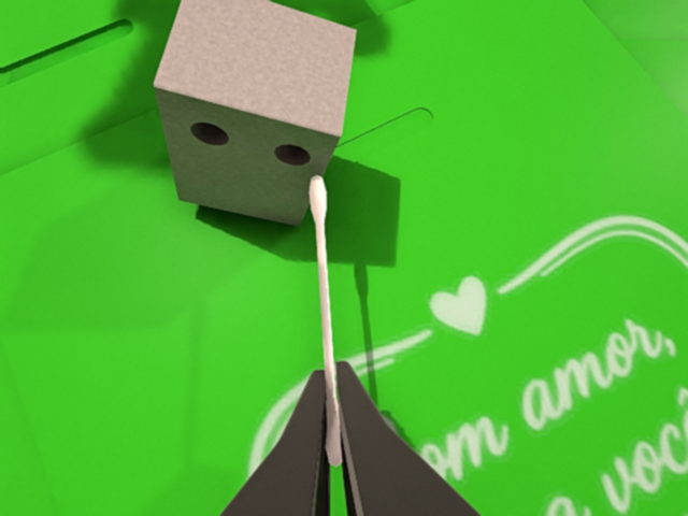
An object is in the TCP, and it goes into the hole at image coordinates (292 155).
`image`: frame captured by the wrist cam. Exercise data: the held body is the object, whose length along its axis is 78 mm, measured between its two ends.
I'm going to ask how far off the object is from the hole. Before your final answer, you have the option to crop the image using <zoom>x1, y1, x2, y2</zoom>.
<zoom>260, 110, 400, 250</zoom>
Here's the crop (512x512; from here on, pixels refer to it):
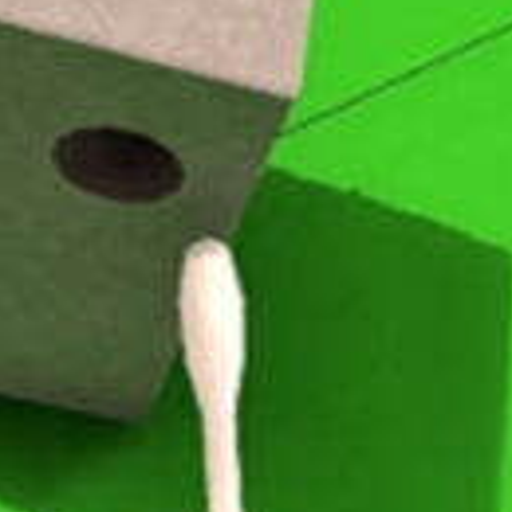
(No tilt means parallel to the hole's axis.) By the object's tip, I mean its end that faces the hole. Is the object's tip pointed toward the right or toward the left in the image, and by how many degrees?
Toward the left, 11°
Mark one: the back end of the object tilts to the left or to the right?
right
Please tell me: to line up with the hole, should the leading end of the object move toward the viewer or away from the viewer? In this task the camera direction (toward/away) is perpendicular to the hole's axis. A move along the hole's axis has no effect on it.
Toward
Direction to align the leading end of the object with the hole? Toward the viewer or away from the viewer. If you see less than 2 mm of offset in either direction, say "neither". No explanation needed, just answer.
Toward
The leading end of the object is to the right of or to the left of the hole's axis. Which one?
Right
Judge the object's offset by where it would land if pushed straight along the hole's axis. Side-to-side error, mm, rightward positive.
7.8 mm
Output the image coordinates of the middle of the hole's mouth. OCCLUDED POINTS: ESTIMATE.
(118, 166)
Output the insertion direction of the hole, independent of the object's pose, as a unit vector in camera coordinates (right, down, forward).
[0.12, -0.93, 0.34]
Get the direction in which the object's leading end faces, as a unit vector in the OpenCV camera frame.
[-0.08, -0.94, 0.32]
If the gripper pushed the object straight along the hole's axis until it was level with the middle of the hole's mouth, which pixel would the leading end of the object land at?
(209, 222)
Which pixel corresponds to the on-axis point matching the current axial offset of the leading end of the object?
(115, 182)
